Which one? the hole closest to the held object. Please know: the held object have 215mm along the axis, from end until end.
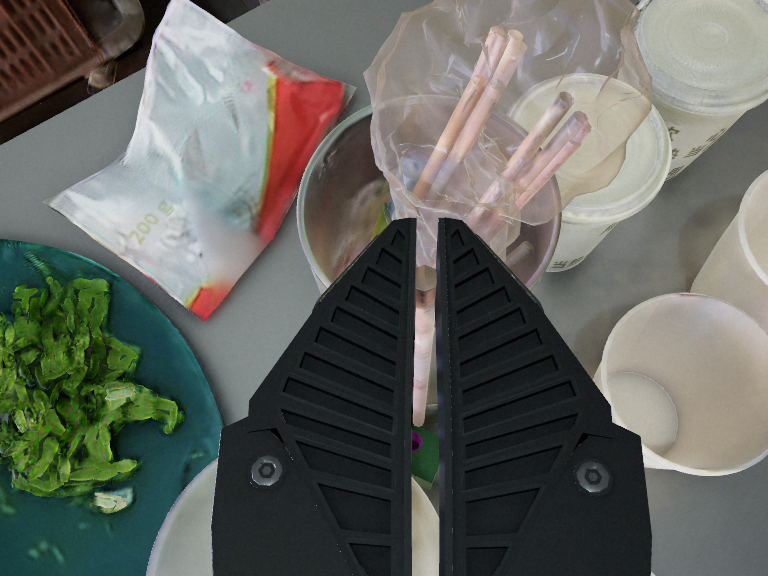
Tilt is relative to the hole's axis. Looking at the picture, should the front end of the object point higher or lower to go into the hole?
lower
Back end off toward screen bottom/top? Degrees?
Toward screen bottom, 2.4°
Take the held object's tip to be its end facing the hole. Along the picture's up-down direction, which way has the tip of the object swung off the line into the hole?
Upward
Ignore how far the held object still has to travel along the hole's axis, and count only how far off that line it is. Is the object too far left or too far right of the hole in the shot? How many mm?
Right, 3.5 mm
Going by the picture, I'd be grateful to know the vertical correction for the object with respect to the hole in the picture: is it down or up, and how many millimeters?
Down, 8.8 mm
